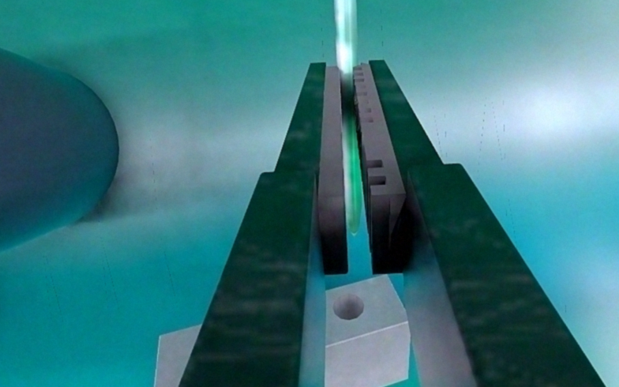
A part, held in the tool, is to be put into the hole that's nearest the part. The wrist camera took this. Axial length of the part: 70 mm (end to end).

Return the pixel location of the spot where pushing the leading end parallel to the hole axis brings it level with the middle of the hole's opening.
(357, 307)

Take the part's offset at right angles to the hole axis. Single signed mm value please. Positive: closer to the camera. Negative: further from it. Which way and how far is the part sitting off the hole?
0.7

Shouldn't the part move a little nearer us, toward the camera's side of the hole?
No

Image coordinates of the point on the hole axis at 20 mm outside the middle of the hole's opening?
(345, 258)

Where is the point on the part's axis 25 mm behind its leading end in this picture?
(350, 148)

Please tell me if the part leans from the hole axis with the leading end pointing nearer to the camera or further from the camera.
nearer

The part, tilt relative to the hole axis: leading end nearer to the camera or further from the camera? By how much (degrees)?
10 deg nearer

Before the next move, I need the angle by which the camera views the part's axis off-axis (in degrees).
58

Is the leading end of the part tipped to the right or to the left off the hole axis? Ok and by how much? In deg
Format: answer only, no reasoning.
0 deg

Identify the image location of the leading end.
(354, 237)

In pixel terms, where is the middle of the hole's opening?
(348, 306)

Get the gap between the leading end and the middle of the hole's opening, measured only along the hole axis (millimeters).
28.2
